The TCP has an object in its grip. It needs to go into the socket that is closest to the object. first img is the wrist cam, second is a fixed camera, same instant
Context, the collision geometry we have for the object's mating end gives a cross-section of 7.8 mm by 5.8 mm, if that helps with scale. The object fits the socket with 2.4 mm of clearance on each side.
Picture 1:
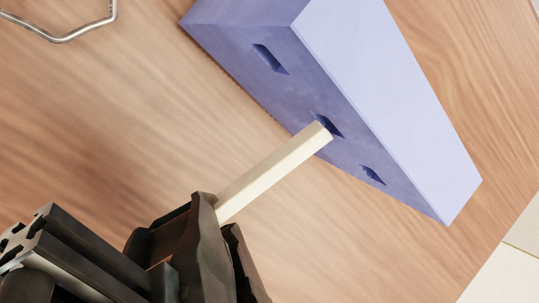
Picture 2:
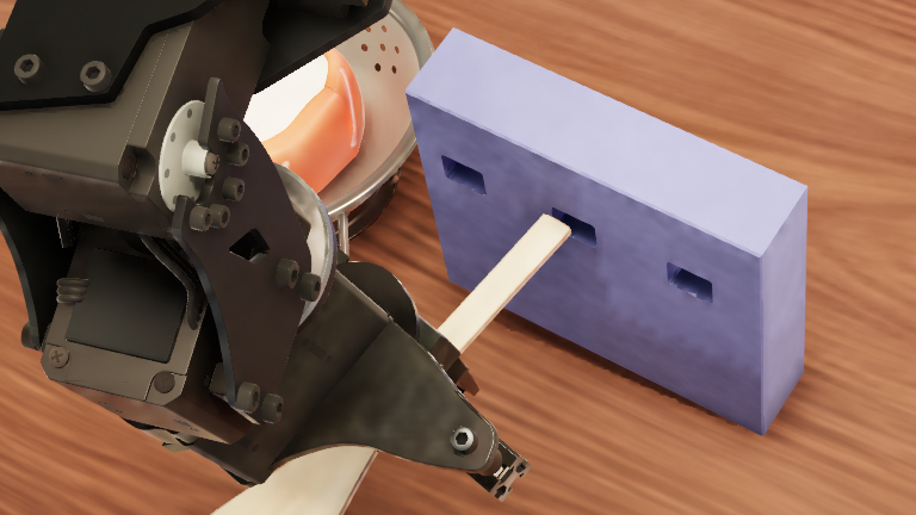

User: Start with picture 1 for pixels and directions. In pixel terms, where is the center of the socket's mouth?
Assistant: (327, 124)
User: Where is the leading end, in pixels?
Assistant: (326, 127)
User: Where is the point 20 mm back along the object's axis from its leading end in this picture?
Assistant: (279, 165)
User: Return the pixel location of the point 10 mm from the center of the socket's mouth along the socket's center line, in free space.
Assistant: (309, 147)
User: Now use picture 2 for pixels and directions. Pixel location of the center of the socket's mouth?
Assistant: (574, 228)
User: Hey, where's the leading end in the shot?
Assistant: (559, 221)
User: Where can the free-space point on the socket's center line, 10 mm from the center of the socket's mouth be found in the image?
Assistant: (552, 258)
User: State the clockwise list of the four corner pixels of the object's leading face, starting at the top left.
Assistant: (548, 209), (571, 228), (570, 234), (547, 215)
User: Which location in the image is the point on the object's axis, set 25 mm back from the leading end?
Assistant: (492, 296)
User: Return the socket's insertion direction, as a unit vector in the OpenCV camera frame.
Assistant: [0.54, -0.75, 0.39]
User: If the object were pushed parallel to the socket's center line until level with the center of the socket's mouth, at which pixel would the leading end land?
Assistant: (564, 215)
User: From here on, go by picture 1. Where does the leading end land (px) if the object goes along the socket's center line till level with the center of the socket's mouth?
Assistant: (330, 122)
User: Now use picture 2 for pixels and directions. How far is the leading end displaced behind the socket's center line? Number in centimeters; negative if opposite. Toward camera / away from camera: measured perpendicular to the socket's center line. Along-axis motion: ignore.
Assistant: -0.26
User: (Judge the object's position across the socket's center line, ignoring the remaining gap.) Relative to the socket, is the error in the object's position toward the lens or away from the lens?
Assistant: Toward the lens
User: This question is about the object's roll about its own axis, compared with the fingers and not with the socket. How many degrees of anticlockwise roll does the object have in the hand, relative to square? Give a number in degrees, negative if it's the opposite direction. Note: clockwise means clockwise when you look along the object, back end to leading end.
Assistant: -14
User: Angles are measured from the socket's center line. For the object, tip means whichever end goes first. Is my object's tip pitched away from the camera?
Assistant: No.
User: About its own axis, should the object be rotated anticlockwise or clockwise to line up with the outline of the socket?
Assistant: Anticlockwise
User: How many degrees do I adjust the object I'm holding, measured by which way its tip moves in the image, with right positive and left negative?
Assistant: -6°
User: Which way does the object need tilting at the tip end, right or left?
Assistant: Left
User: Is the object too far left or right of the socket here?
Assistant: left
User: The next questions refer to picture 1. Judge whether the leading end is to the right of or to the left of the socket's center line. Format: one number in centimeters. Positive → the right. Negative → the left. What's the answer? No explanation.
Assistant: +0.04
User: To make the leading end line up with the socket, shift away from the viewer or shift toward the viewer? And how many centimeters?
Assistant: Away, 0.46 cm
